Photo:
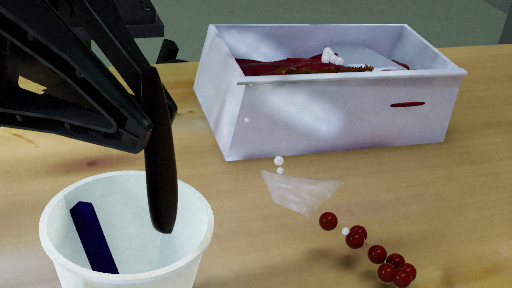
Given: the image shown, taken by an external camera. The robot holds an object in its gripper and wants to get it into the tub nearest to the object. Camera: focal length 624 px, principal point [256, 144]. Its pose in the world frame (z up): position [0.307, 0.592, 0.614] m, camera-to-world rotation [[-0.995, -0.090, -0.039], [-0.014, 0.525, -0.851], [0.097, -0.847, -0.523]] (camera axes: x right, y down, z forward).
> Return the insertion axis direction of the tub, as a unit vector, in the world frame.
[0.00, 0.00, -1.00]
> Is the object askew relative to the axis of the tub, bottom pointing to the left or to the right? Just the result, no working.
right
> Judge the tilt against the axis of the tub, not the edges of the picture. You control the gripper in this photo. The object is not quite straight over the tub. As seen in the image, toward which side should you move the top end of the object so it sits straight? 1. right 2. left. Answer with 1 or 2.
1
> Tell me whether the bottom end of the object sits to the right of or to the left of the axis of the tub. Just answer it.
right
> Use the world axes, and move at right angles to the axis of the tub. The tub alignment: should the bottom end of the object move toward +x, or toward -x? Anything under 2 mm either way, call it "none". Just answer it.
+x
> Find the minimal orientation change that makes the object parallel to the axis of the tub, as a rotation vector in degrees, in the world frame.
[3, -5, 0]
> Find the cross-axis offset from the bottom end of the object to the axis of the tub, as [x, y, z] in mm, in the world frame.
[18.3, -17.4, 0.0]
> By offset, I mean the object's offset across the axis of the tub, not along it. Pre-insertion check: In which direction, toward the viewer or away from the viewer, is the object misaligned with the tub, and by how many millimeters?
Toward the viewer, 20 mm
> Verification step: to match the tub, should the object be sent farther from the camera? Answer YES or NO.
YES
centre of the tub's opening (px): [128, 219]
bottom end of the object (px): [166, 230]
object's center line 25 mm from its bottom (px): [161, 182]
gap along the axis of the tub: 10 mm
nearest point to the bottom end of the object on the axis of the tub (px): [128, 200]
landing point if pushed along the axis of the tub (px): [165, 249]
